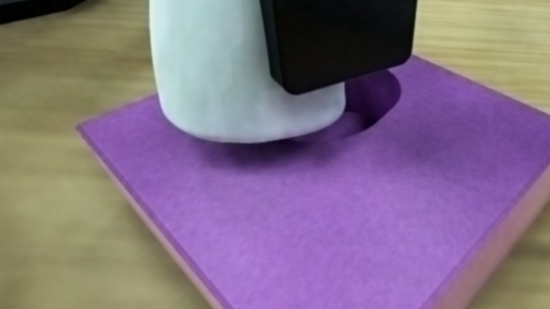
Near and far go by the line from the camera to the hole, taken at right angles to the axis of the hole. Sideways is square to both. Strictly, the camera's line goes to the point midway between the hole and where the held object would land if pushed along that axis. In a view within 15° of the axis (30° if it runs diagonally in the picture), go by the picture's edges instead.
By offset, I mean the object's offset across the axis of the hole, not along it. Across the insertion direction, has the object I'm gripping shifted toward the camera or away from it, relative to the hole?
It has shifted toward the camera.
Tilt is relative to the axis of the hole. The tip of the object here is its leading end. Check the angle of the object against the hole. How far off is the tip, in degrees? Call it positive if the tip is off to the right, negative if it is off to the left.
-14°
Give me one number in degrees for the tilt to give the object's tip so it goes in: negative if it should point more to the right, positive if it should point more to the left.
-14°
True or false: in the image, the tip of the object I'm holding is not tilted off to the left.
False
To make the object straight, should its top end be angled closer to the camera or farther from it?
It should be angled closer to the camera.
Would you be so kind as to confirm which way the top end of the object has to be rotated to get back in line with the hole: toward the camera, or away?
Toward
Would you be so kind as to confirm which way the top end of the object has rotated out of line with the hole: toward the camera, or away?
Away
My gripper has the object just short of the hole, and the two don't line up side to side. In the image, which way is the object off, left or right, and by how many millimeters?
Left, 13.0 mm
